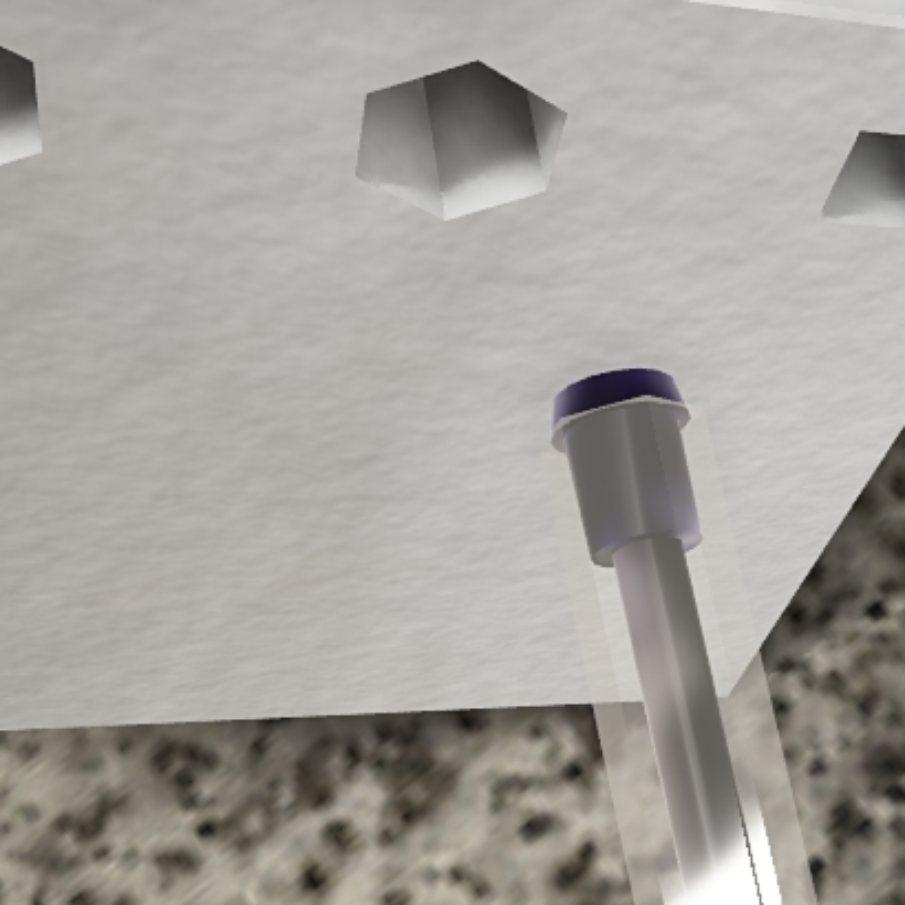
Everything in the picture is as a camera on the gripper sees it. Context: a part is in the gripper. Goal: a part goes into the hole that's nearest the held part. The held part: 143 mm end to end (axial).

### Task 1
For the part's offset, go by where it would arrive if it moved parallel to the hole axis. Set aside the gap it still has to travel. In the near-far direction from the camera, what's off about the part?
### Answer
It's too near the camera.
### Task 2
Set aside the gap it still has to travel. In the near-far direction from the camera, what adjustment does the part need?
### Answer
Move it farther from the camera.
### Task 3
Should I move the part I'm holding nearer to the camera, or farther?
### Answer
I should move it farther.
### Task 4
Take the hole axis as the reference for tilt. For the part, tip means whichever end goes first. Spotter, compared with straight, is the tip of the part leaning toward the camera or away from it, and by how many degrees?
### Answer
Toward the camera, 14.0°
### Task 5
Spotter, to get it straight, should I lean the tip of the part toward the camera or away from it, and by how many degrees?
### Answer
Away from the camera, 14.0°
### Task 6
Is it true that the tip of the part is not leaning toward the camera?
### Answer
No
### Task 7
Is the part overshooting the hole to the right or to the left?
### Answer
right
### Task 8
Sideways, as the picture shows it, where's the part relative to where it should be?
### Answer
Too far right
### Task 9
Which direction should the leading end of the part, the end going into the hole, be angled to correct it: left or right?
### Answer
right
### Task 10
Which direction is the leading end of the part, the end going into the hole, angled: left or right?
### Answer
left
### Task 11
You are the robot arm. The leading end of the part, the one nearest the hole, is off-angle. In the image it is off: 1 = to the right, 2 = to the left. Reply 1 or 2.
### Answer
2
